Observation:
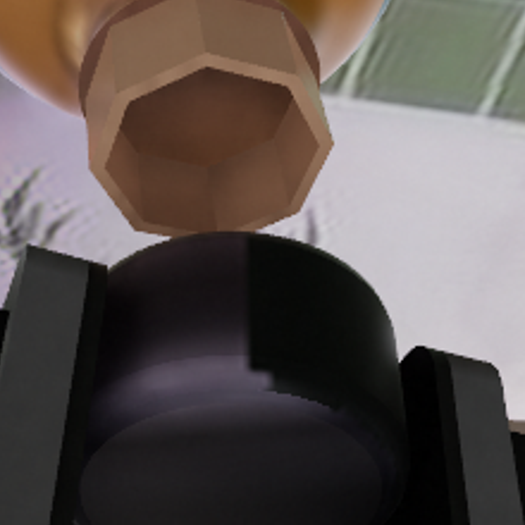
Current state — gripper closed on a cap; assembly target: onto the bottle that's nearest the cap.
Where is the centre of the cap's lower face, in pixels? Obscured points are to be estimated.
[231, 337]
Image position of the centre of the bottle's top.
[211, 157]
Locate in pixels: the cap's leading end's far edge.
[247, 434]
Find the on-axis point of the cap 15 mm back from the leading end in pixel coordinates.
[232, 470]
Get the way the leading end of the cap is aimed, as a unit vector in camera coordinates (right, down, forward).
[-0.03, -0.72, 0.69]
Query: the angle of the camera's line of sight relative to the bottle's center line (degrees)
39°
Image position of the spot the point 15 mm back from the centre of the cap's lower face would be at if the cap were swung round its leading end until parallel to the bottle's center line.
[251, 468]
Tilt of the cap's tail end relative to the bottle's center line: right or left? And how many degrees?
Left, 6°
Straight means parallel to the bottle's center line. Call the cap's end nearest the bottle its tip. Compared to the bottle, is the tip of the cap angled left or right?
Right.
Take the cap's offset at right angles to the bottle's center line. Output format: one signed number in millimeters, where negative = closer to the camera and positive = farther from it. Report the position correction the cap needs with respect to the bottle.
-5
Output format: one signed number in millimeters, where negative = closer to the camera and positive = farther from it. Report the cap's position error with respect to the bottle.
5
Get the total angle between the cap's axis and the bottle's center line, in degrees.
6°
